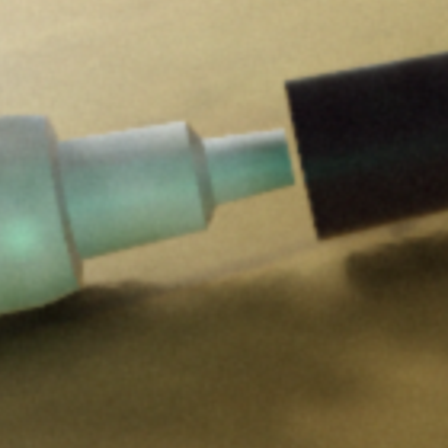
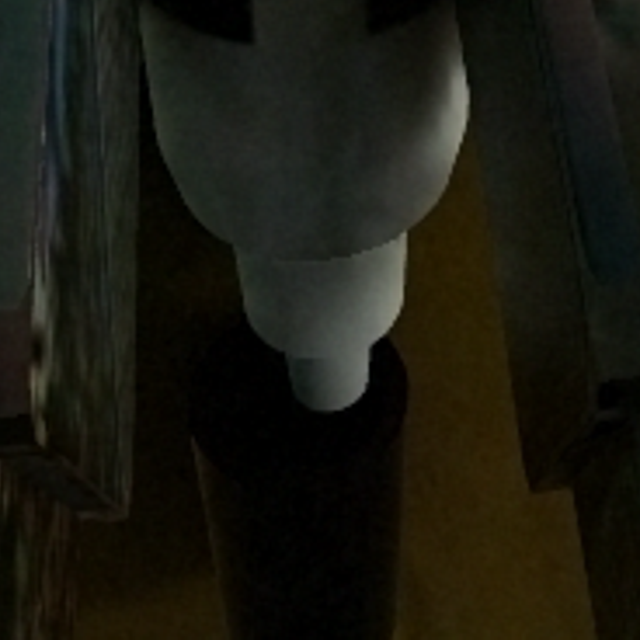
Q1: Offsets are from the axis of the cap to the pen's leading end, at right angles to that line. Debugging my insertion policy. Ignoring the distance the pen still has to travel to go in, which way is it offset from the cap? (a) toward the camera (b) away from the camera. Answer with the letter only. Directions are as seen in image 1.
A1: b
